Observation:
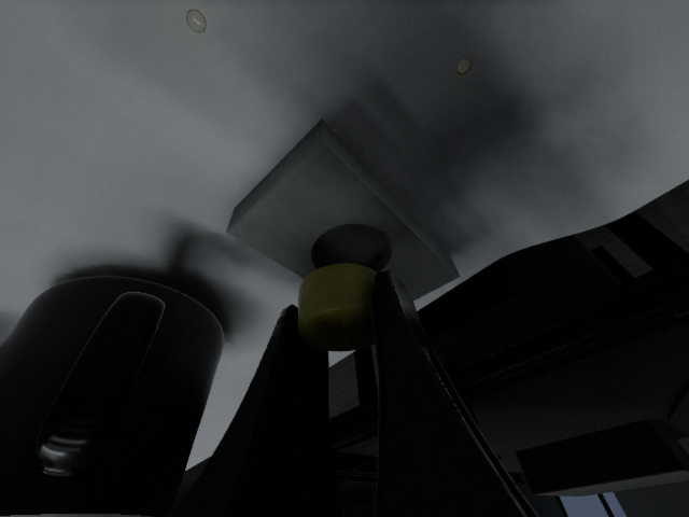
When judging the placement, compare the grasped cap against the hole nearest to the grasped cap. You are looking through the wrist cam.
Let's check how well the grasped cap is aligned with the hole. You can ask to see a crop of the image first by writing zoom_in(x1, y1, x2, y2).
zoom_in(230, 160, 450, 380)
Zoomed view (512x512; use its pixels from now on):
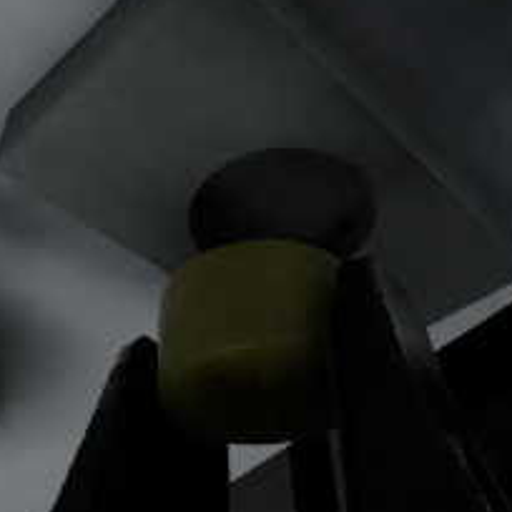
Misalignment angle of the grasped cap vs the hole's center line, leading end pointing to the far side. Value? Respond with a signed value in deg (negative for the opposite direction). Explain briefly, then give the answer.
If it were straight, the grasped cap would be seen about 52° from end-on
It's seen about 53° from end-on
Its back end leans 53 - 52 = 1° to the far side, so its leading end points to the near side
Answer: -1
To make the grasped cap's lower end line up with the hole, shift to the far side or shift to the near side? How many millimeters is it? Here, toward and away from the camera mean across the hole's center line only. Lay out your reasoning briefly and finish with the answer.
Leading end at (260, 305), hole at (282, 221)
Gap along the axis ≈ 21.1 mm
Pushed straight in, it lands at (252, 212)
Its miss has a component of 12.3 px to the near side
Scale that way ≈ 3.97 px/mm
Offset = 12.3 / 3.97 = 3.1 mm
Answer: 3.1 mm to the far side
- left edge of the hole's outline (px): (188, 230)
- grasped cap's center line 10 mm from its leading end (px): (263, 360)
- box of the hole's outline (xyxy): [187, 146, 376, 282]
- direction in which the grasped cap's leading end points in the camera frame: [-0.06, -0.73, 0.68]
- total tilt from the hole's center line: 1°
